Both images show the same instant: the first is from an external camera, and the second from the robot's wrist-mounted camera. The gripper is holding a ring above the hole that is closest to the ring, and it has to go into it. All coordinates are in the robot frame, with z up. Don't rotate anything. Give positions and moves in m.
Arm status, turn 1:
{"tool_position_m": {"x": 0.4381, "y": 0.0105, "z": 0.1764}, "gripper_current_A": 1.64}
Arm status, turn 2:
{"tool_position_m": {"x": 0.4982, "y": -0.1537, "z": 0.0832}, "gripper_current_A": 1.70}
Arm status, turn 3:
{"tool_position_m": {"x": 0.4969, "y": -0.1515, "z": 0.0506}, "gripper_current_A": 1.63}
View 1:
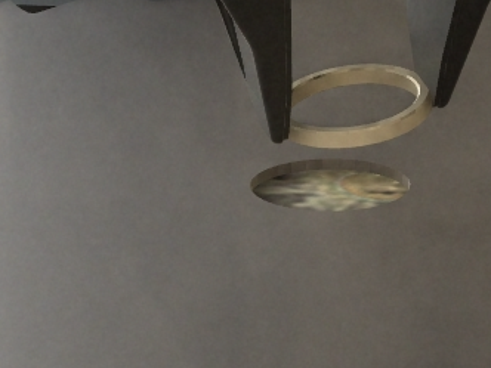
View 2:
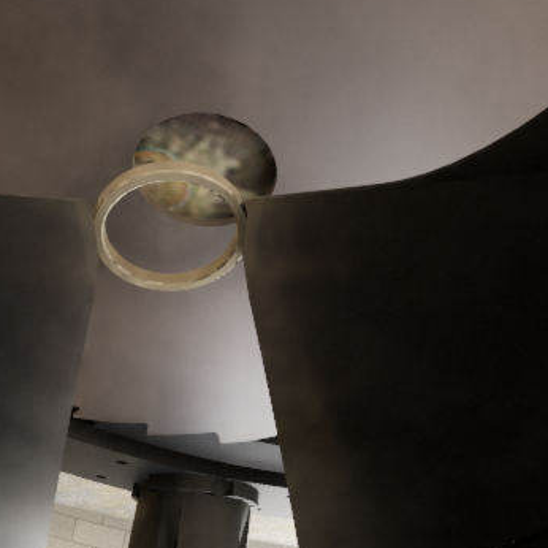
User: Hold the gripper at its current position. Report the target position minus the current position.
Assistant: {"x": 0.0000, "y": 0.0000, "z": 0.0000}
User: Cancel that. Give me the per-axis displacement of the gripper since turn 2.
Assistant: {"x": -0.0013, "y": 0.0022, "z": -0.0326}
